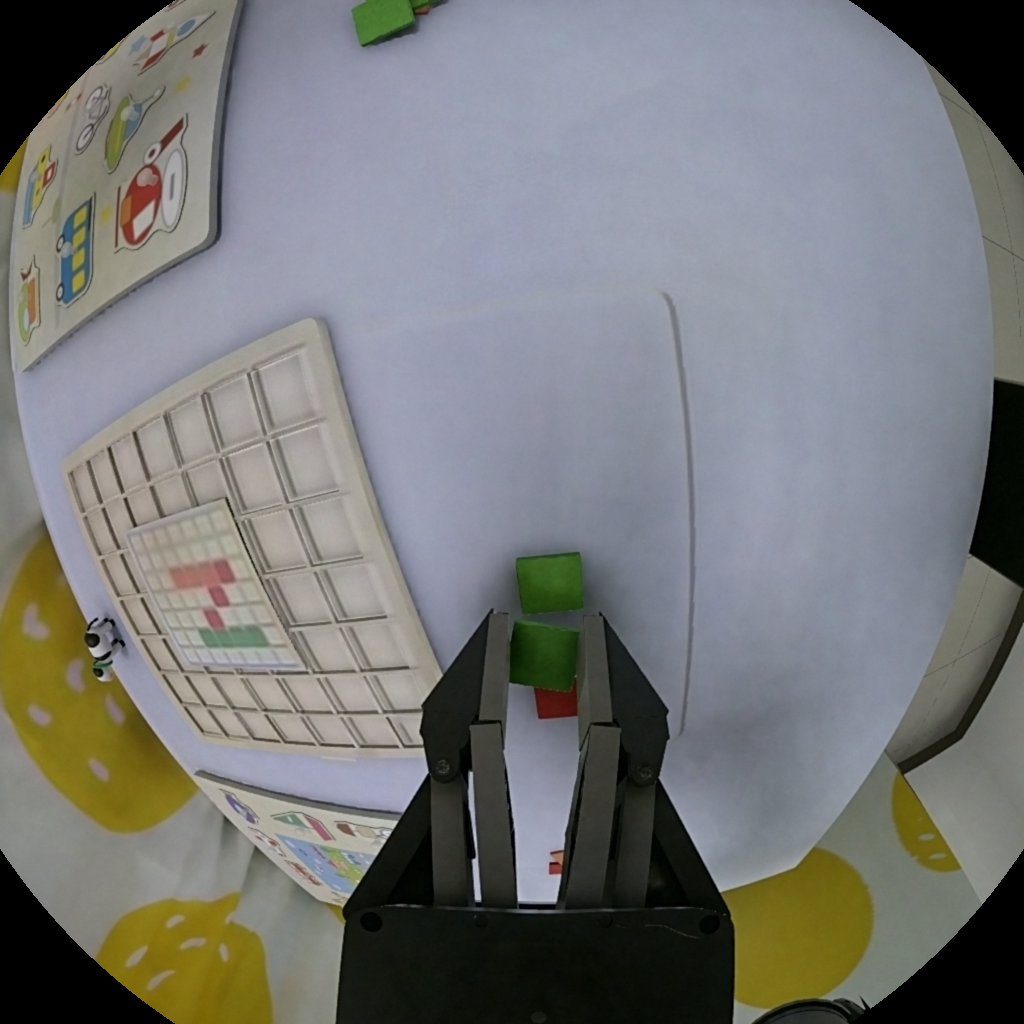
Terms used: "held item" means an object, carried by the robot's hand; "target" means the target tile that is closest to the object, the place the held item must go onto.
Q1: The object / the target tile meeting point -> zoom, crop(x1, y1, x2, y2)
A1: crop(410, 510, 640, 740)
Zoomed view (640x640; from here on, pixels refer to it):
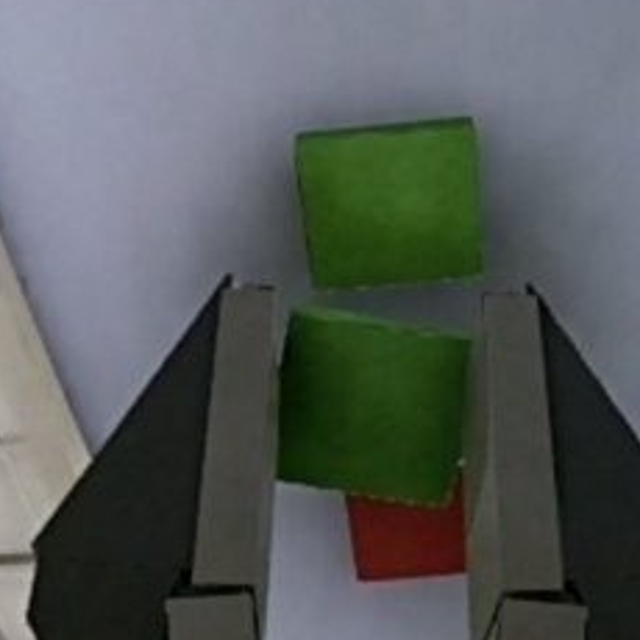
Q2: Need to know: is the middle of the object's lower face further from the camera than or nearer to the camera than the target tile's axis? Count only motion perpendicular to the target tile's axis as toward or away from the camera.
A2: further
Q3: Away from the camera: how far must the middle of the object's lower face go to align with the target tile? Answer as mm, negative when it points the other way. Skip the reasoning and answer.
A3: -13.3
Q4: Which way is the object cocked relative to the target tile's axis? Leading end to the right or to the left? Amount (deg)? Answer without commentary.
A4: 0°
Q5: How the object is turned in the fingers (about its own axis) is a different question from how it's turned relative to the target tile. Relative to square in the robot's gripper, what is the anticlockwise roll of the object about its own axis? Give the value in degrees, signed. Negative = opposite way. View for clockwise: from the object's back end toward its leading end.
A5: -10
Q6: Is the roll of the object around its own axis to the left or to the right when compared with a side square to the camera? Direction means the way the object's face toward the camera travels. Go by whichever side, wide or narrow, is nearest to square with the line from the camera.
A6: right
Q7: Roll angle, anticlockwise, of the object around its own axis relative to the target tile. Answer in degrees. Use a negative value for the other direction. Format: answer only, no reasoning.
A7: -17
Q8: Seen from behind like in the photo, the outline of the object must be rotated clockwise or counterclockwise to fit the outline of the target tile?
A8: counterclockwise
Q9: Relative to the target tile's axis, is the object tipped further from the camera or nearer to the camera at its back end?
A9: nearer
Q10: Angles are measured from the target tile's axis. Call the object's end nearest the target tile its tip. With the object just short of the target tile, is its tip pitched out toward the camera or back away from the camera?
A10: Back away from the camera
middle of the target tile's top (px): (391, 212)
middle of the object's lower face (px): (372, 404)
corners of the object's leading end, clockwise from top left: (292, 301), (491, 334), (445, 496), (258, 466)
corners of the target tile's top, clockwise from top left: (291, 140), (476, 122), (485, 277), (312, 294)
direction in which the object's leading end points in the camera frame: [0.05, -0.20, 0.98]
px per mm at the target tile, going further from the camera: 6.0
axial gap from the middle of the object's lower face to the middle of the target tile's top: 26.9 mm
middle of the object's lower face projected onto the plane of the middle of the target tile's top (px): (368, 290)
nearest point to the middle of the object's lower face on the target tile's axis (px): (400, 320)
